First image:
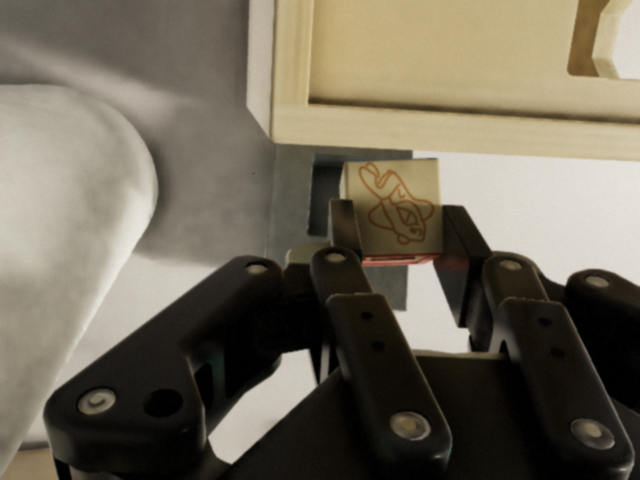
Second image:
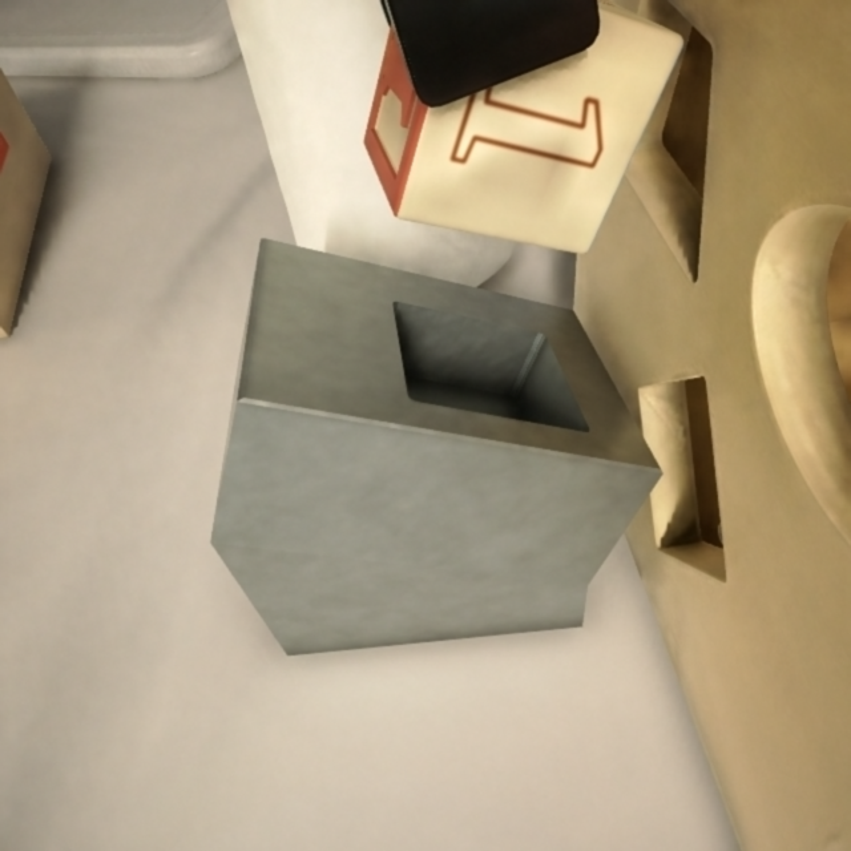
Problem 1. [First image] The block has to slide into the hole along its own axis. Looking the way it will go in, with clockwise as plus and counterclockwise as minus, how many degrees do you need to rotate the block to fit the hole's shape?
+5°
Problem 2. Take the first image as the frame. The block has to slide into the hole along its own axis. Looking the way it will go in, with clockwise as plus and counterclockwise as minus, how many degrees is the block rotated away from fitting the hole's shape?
-5°
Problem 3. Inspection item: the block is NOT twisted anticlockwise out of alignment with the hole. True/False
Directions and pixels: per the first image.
False
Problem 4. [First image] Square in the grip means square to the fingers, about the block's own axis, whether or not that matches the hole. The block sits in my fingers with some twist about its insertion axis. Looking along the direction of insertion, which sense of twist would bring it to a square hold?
Clockwise
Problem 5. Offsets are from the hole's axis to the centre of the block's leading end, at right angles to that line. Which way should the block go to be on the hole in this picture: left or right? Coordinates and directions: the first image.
left
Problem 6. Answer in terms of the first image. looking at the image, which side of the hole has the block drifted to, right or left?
right
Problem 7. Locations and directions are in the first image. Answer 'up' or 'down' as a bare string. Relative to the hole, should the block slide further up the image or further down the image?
up
